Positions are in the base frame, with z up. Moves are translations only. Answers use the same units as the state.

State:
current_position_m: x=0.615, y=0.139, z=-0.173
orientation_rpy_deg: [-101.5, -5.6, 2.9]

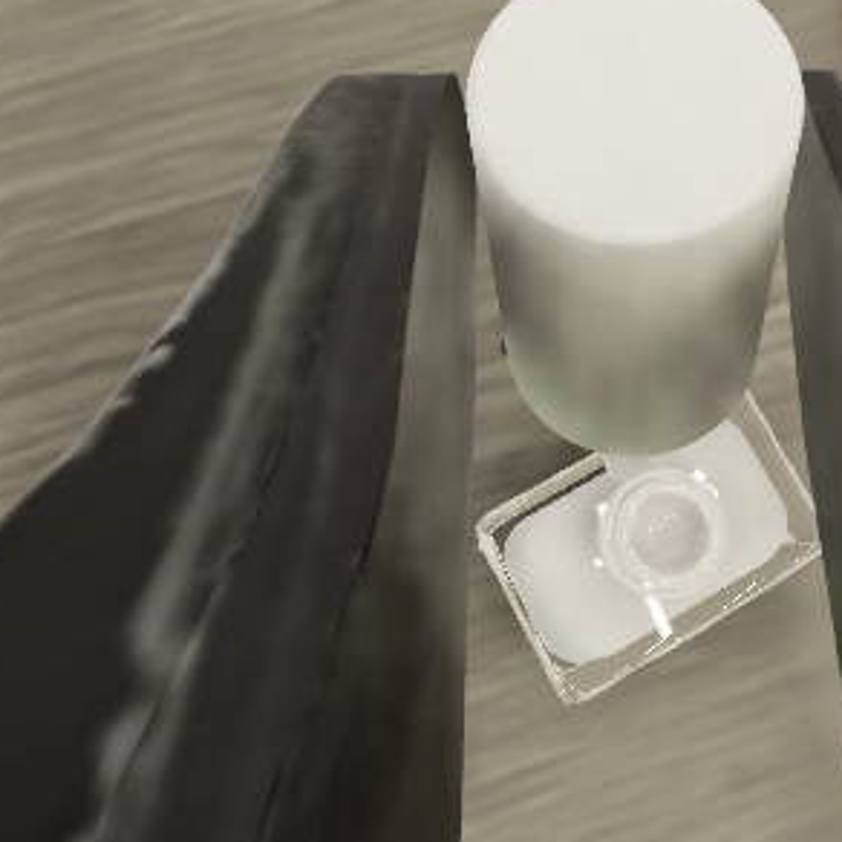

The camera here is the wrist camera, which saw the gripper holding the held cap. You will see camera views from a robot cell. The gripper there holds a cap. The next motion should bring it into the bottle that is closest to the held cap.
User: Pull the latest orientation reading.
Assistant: [-101.5, -5.6, 2.9]
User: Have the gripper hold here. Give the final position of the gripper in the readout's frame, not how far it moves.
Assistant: x=0.615, y=0.139, z=-0.173
